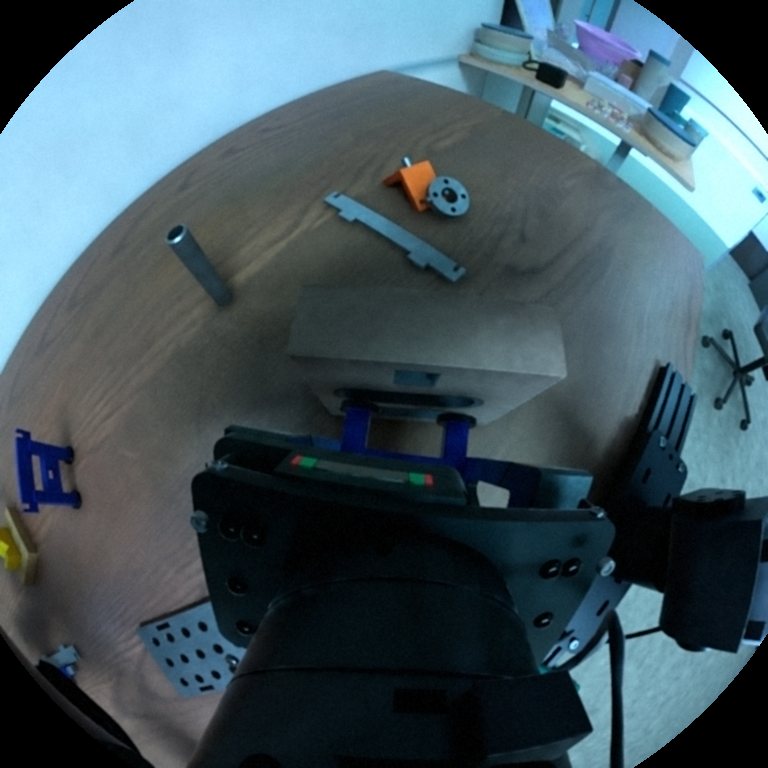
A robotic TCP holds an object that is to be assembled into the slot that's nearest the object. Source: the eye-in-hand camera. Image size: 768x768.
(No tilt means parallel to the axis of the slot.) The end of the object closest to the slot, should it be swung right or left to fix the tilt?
It should be swung left.

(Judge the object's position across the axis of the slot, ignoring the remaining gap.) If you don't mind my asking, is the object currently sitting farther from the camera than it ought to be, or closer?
closer
